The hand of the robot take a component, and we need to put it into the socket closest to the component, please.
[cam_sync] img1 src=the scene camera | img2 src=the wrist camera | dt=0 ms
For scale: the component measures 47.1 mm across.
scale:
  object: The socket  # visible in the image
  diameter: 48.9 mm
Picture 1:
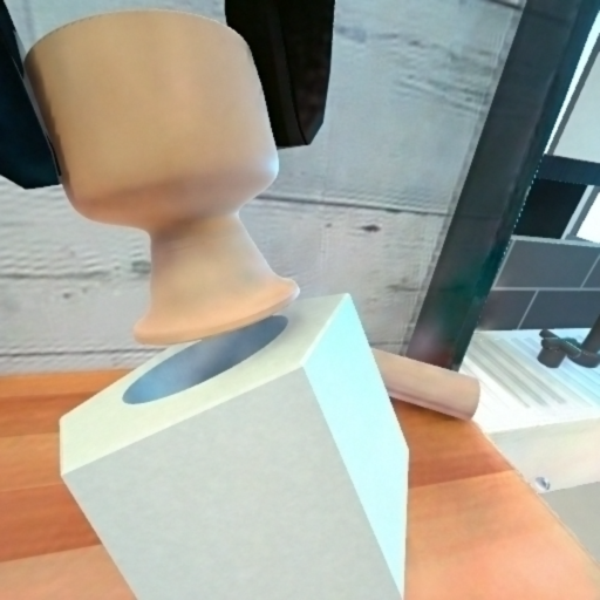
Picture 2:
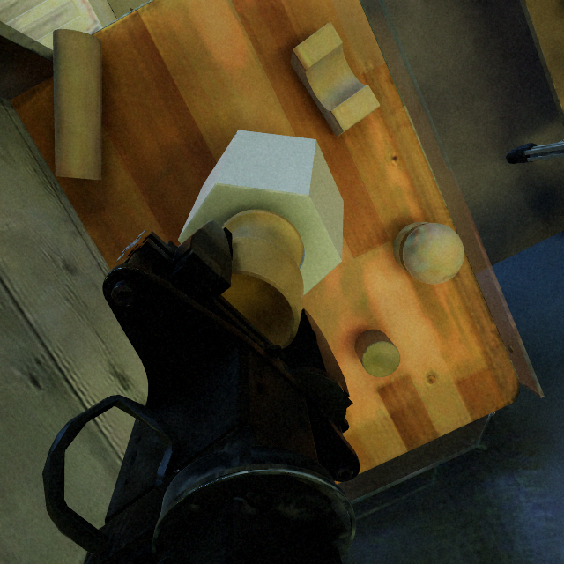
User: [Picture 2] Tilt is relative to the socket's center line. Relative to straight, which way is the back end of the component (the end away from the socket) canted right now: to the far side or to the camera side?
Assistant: Camera side
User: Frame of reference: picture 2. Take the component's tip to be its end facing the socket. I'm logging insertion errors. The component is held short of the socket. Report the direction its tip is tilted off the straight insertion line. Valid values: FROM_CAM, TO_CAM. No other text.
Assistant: FROM_CAM
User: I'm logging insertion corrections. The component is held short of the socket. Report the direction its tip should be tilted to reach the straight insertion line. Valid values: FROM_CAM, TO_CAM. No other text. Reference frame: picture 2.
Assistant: TO_CAM
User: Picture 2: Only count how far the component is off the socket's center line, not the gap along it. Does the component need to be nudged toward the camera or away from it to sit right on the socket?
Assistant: Away from it
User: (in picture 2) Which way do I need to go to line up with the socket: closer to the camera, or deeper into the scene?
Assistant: Deeper into the scene.
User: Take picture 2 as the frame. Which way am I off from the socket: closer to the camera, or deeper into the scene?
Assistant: Closer to the camera.
